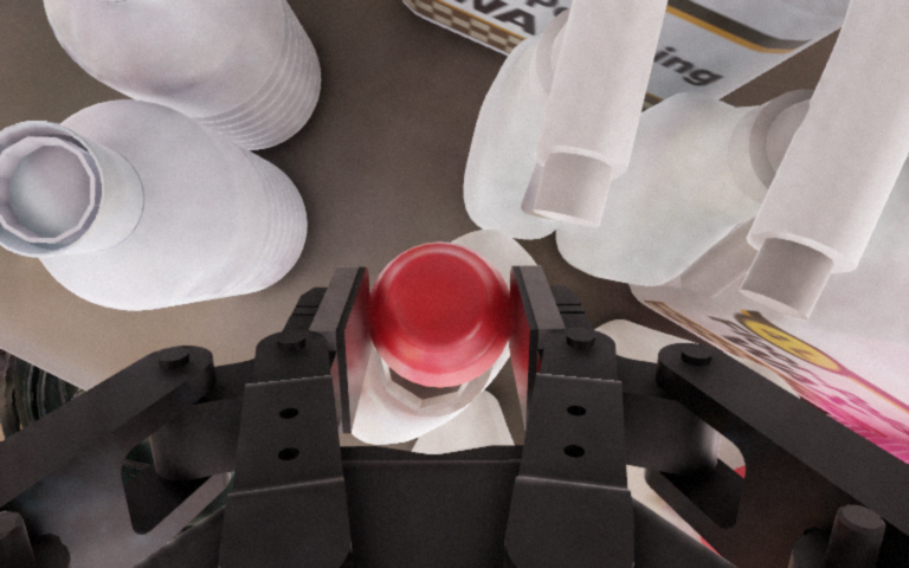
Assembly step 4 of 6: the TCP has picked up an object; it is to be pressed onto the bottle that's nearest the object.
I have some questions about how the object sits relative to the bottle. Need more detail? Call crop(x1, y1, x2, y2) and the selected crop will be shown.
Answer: crop(250, 120, 630, 500)
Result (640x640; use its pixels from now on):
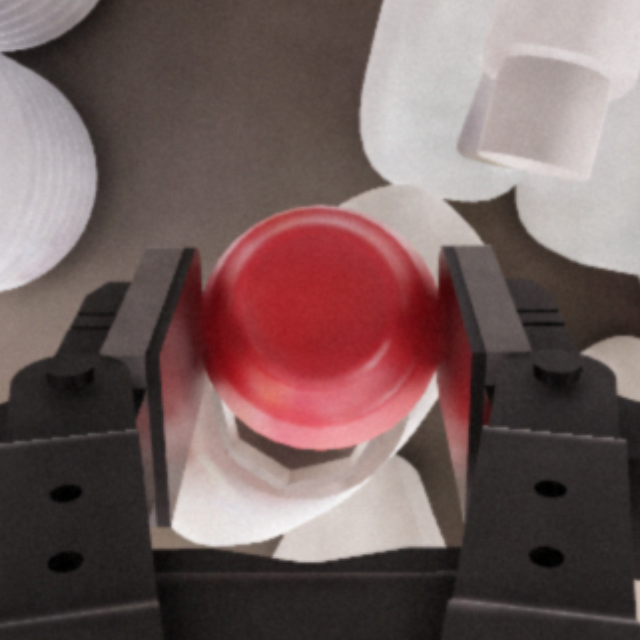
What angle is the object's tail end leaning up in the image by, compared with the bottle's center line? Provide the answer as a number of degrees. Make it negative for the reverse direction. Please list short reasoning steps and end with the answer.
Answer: Leading end at [321, 326]
20 mm back along its center line: [317, 311]
If it were straight, that would be at [319, 338]
The difference has a component of 26.8 px up in the image
At about 7.89 px/mm, that's 26.8 / 7.89 = 3.4 mm
Its tail end leans asin(3.4 / 20) = 10° that way, so its leading end points down in the image
So: 10
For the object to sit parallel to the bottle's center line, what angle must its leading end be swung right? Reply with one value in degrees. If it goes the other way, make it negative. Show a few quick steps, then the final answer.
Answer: Leading end at [321, 326]
20 mm back along its center line: [317, 311]
If it were straight, that would be at [319, 338]
The difference has a component of 2.1 px left
At about 7.93 px/mm, that's 2.1 / 7.93 = 0.3 mm
Its tail end leans asin(0.3 / 20) = 1° that way, so its leading end points right
So: -1
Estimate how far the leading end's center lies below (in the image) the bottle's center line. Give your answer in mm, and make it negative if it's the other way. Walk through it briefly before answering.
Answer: Leading end at [321, 326], bottle at [301, 400]
Gap along the axis ≈ 10.8 mm
Pushed straight on, it lands at [321, 321]
Its miss has a component of 79.6 px up in the image
Scale that way ≈ 6.52 px/mm
Offset = 79.6 / 6.52 = 12.2 mm
So: -12.2
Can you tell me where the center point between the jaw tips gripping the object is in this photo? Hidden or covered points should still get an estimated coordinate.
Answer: [319, 328]
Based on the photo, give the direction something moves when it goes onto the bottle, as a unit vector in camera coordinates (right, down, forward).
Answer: [-0.01, -0.03, 1.00]
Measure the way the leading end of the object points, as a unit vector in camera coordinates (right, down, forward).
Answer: [0.00, 0.14, 0.99]
